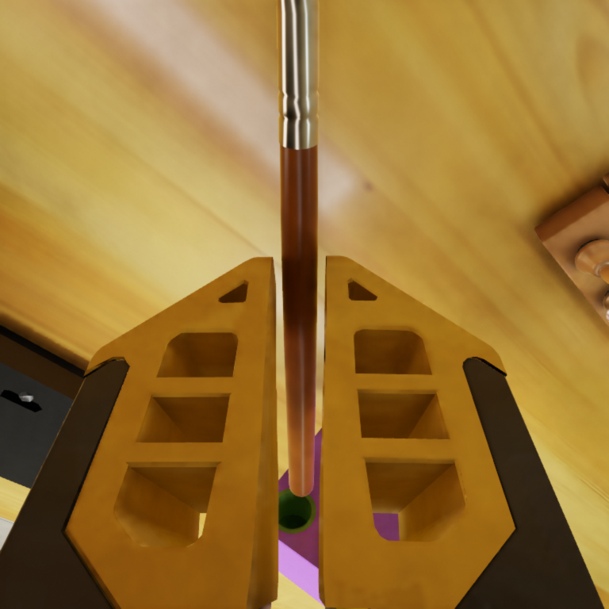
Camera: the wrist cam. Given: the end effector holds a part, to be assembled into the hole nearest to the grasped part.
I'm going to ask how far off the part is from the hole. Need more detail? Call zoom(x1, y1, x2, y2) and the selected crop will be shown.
zoom(250, 430, 390, 570)
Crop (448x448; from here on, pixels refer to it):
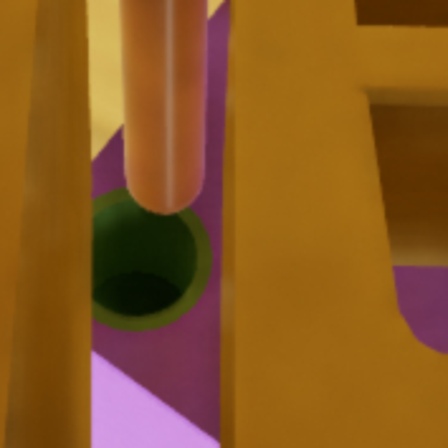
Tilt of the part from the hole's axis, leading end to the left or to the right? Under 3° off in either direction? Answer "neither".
neither
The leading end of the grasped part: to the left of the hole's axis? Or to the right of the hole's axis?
Right
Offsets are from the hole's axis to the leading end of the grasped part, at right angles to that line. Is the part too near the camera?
No
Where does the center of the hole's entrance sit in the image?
(136, 256)
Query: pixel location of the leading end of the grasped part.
(165, 187)
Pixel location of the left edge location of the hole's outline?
(75, 255)
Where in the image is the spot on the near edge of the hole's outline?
(135, 316)
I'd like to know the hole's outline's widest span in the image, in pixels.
123
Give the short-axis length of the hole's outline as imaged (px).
116
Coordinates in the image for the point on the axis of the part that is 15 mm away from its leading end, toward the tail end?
(164, 98)
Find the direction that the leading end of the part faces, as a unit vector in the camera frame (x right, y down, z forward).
[0.00, 0.75, 0.67]
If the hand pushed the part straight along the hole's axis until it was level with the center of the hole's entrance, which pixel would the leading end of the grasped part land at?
(163, 239)
